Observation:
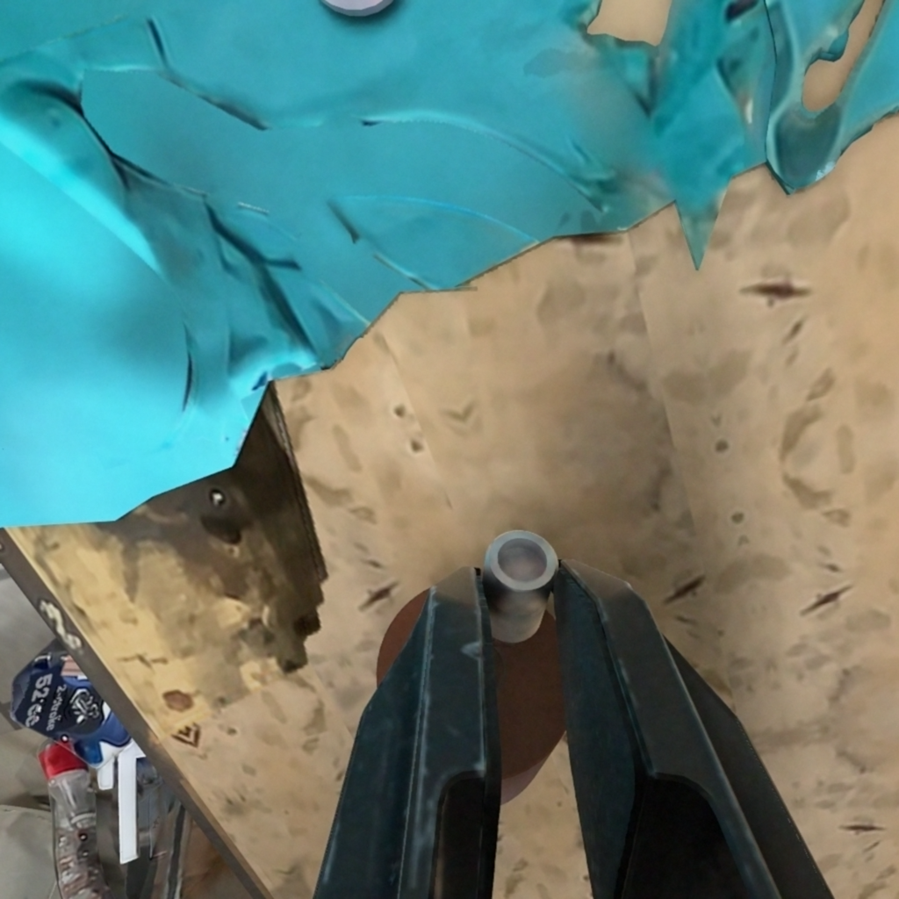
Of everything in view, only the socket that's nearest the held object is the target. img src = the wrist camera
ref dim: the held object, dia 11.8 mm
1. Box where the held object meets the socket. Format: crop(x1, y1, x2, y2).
crop(410, 520, 670, 780)
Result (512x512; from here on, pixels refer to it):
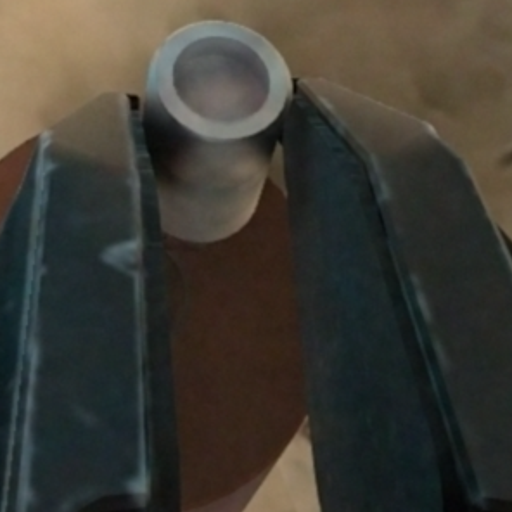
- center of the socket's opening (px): (131, 291)
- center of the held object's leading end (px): (180, 248)
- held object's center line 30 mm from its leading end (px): (213, 108)
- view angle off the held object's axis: 23°
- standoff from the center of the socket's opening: 26.8 mm
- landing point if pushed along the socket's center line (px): (158, 332)

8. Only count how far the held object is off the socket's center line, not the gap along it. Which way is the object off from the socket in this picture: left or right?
right

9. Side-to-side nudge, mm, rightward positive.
-4.3 mm

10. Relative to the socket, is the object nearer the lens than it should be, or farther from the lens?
Nearer

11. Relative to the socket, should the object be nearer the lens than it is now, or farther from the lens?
Farther
